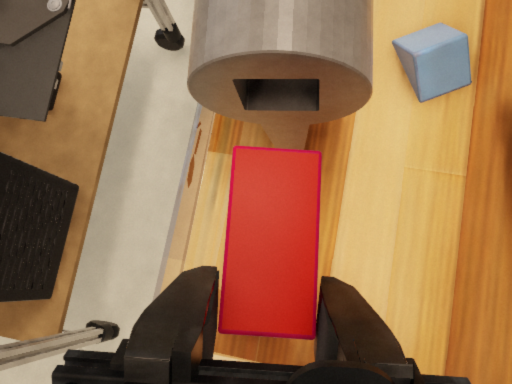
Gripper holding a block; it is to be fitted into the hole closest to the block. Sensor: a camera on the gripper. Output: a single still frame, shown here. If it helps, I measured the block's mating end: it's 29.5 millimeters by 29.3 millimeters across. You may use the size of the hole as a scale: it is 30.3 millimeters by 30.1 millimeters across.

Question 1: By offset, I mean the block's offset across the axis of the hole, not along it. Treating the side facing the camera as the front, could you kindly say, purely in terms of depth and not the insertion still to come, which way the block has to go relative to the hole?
Toward the back
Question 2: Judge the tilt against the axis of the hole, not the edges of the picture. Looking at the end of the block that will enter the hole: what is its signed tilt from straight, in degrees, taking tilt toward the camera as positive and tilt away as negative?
-3°
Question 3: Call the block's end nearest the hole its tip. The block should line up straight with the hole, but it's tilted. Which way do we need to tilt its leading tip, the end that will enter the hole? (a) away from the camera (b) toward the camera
b
